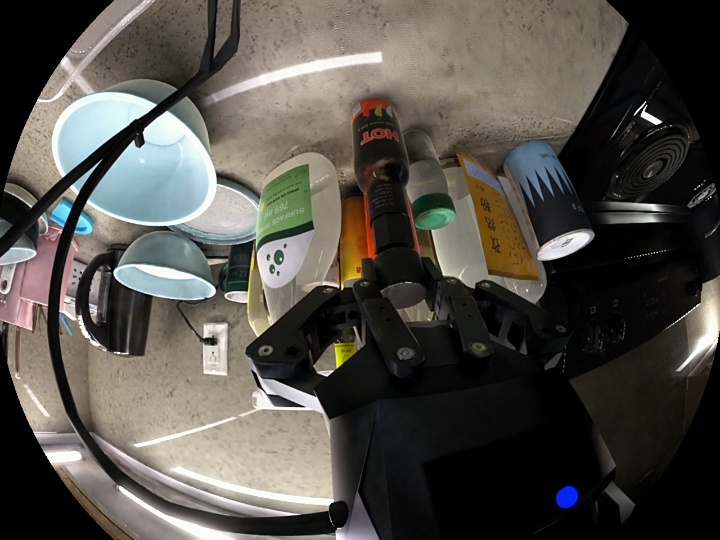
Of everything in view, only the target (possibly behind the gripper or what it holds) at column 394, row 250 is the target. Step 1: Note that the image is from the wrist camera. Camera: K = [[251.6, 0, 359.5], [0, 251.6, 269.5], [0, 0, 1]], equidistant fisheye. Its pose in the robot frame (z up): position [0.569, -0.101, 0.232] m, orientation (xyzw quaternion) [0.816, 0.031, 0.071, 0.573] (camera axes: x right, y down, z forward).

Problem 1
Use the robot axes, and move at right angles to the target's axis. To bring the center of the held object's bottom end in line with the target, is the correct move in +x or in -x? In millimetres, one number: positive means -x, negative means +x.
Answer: -1.2

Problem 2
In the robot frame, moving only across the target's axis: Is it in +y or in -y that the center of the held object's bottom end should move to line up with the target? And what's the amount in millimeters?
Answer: -y, 3.6 mm

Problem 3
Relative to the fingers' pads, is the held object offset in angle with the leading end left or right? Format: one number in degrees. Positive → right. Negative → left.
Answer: -1

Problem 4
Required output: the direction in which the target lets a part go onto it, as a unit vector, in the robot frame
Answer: [0.00, 0.00, -1.00]

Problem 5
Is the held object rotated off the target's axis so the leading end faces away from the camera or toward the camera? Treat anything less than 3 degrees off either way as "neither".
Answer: away

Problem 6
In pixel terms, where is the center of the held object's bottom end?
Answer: x=396, y=264

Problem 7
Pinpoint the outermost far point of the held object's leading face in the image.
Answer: x=398, y=278

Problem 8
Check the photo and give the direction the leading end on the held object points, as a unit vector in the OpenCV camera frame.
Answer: [-0.06, -0.79, 0.61]

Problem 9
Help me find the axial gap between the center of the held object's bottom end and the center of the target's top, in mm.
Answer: 11.9 mm

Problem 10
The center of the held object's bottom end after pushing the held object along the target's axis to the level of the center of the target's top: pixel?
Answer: x=393, y=248

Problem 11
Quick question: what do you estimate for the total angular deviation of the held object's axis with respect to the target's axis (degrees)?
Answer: 18 degrees
